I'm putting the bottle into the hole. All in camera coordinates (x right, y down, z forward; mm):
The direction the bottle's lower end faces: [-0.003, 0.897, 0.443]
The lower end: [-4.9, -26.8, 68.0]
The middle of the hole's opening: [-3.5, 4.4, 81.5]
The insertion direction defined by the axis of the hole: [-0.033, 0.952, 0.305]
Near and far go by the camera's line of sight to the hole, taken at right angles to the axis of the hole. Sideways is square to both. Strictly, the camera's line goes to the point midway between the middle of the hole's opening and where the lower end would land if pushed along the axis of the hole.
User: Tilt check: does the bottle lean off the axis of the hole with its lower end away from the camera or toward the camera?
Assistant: Away

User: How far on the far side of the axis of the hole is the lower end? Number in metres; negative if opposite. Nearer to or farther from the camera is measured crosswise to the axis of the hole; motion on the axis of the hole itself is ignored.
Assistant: -0.003

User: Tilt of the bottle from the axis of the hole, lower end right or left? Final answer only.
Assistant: Right

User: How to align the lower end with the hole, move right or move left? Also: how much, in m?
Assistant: Right, 0.003 m
